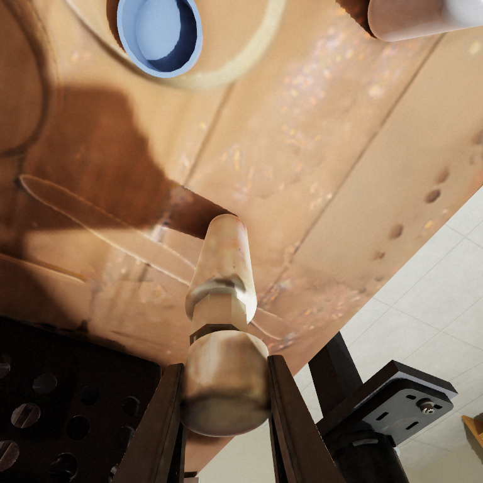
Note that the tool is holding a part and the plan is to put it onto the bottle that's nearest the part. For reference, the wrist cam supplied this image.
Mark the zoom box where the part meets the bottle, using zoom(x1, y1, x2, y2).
zoom(160, 290, 330, 460)
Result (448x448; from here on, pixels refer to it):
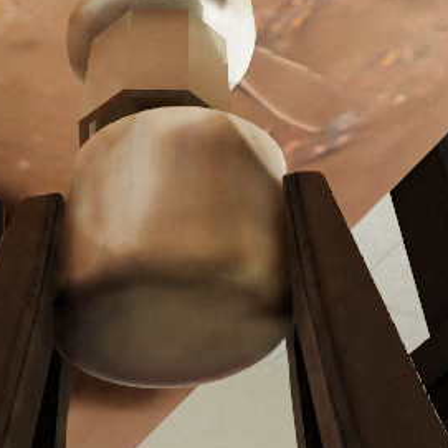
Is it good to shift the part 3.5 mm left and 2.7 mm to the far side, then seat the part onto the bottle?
No. Swing the part's tail end 4 degrees to the near side, pivoting on its leading end. Then make that move, and guide it straight on.
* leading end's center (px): (179, 169)
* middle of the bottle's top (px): (154, 143)
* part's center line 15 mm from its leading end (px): (175, 287)
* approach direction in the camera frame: [-0.03, -0.49, 0.87]
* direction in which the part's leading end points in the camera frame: [-0.01, -0.55, 0.83]
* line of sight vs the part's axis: 56 degrees
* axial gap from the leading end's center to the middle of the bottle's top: 6.3 mm
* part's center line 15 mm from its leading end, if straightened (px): (178, 282)
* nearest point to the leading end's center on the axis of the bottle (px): (152, 182)
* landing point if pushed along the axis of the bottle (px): (180, 130)
